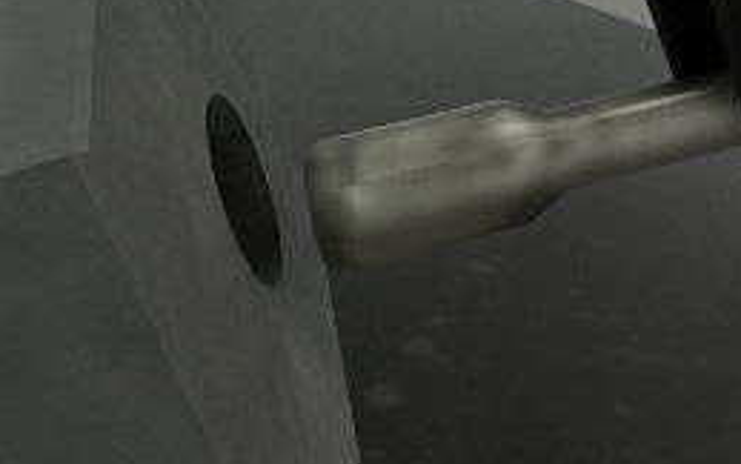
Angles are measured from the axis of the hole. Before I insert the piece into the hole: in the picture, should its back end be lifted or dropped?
Lifted
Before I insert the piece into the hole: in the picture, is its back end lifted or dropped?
Dropped
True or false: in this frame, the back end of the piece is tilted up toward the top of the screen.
False
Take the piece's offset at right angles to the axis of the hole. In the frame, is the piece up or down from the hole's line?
It's down from the line in the frame.
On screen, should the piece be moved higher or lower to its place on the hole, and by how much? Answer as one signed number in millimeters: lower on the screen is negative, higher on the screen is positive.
+4 mm
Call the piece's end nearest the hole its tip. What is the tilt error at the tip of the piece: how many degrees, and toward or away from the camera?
2° toward the camera
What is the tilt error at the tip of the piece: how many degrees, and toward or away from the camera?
2° toward the camera
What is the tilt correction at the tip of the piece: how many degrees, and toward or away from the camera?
2° away from the camera
